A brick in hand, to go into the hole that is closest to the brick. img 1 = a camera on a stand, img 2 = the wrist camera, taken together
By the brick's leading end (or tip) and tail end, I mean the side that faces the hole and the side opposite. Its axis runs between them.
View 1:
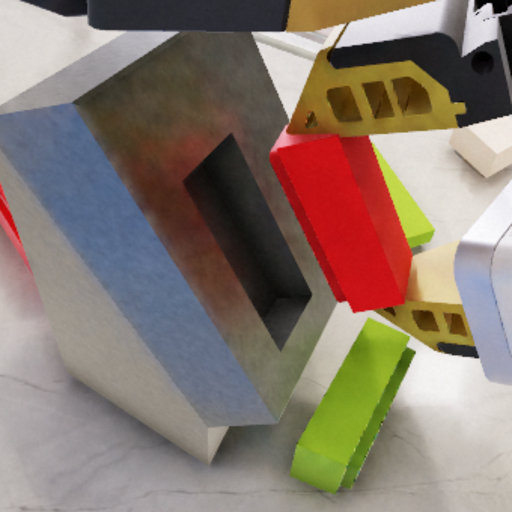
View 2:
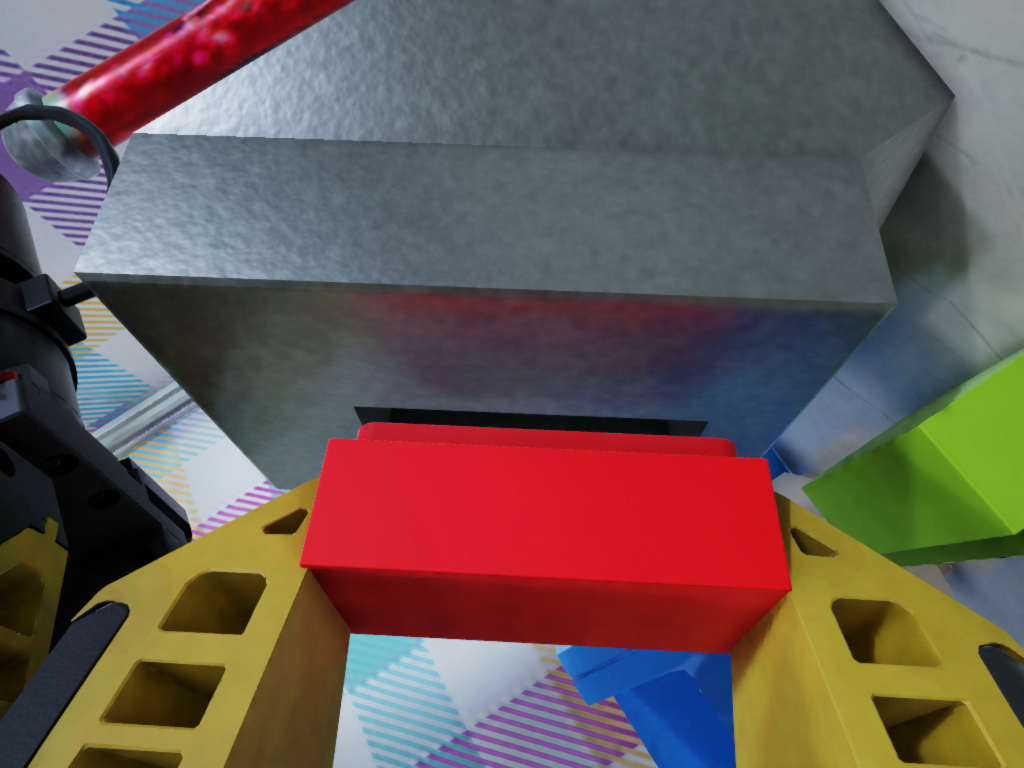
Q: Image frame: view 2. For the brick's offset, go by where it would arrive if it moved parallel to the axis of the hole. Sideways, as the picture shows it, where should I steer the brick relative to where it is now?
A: Further left

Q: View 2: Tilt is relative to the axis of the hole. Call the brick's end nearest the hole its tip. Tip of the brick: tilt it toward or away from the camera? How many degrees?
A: Toward, 8°

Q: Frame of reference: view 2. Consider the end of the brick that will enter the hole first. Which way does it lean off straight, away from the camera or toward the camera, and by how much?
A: Away from the camera, 8°

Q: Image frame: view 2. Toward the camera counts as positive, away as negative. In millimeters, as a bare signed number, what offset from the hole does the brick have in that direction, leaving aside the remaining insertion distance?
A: 19.5
